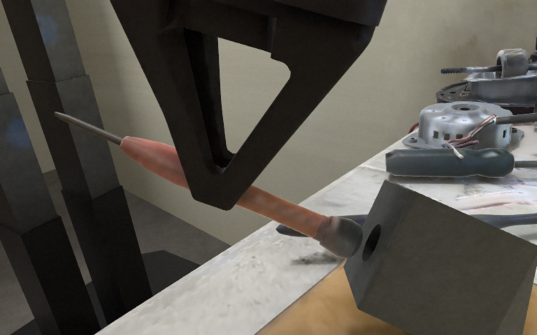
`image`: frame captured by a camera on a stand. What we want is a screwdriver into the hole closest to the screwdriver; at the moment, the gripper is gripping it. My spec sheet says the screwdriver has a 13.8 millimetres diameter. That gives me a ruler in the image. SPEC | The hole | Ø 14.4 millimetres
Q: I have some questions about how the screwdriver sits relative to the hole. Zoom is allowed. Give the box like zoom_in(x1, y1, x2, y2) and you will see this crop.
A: zoom_in(190, 125, 400, 335)
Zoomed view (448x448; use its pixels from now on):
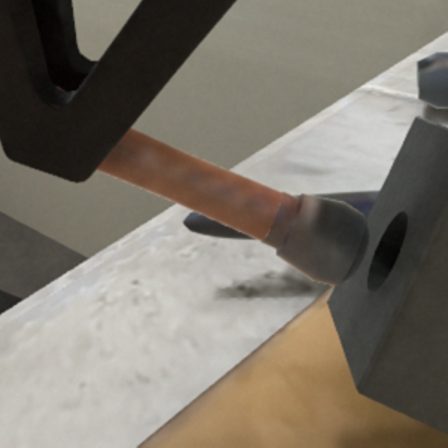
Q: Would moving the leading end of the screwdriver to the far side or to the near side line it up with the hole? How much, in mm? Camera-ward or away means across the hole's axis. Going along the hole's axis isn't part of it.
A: far side, 0.3 mm
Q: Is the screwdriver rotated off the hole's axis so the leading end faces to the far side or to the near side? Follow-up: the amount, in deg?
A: 0 deg
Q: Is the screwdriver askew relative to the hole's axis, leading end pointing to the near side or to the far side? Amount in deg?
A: 0 deg
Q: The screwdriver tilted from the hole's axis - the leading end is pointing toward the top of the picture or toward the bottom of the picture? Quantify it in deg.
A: up, 1 deg
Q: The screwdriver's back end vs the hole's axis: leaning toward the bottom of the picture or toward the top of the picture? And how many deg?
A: down, 1 deg
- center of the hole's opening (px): (386, 251)
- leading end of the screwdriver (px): (359, 254)
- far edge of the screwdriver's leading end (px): (351, 250)
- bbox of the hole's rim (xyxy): [367, 211, 407, 292]
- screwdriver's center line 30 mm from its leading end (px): (191, 182)
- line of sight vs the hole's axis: 76 deg
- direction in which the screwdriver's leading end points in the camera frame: [0.92, 0.39, -0.05]
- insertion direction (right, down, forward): [0.91, 0.41, -0.05]
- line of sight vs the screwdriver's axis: 77 deg
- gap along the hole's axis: 4.1 mm
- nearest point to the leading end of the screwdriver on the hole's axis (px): (364, 241)
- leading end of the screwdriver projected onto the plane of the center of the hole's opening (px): (381, 264)
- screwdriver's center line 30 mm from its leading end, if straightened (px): (193, 179)
